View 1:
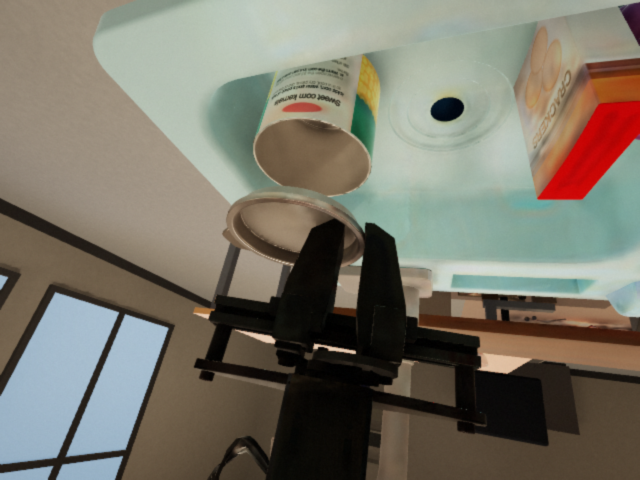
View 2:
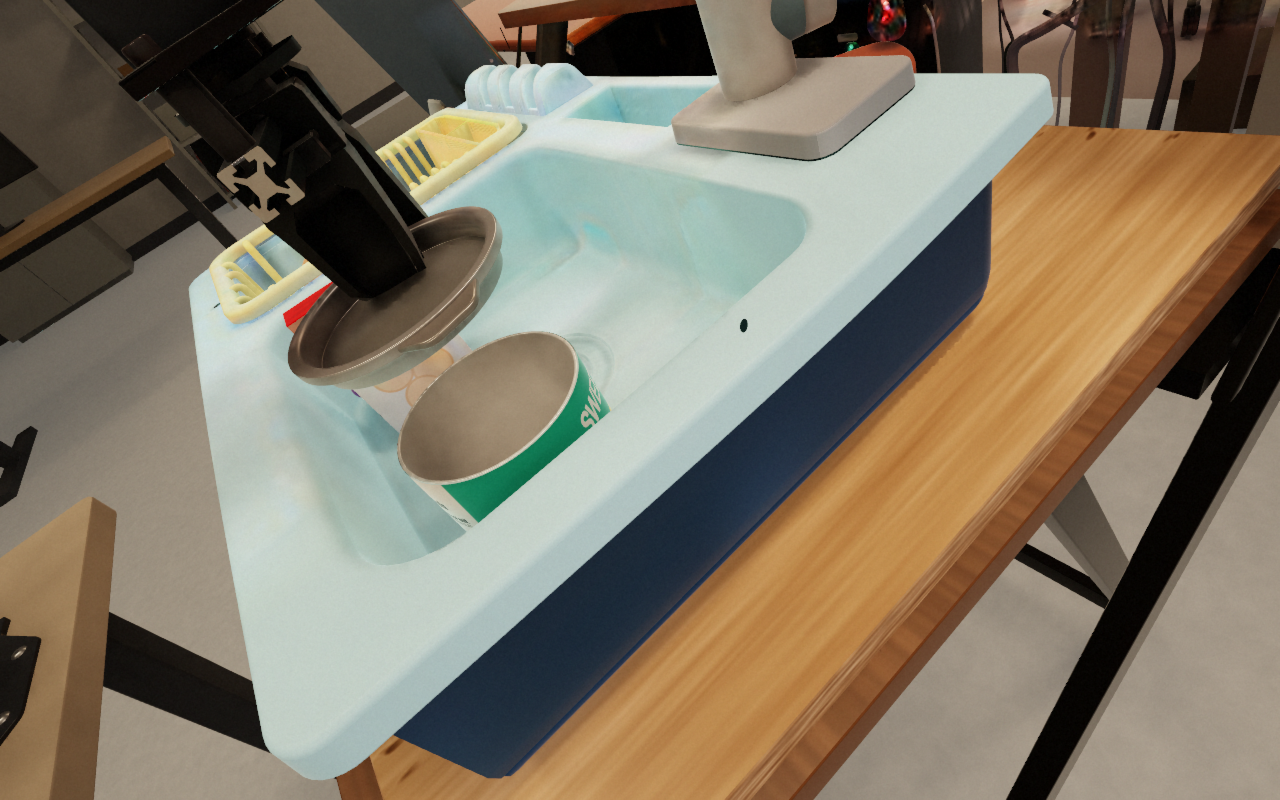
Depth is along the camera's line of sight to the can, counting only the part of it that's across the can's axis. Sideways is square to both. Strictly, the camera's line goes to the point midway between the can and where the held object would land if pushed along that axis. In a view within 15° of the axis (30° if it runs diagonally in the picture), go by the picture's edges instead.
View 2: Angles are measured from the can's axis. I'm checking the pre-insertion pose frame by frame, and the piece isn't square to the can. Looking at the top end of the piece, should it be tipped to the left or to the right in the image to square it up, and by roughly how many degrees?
To the right, about 3°
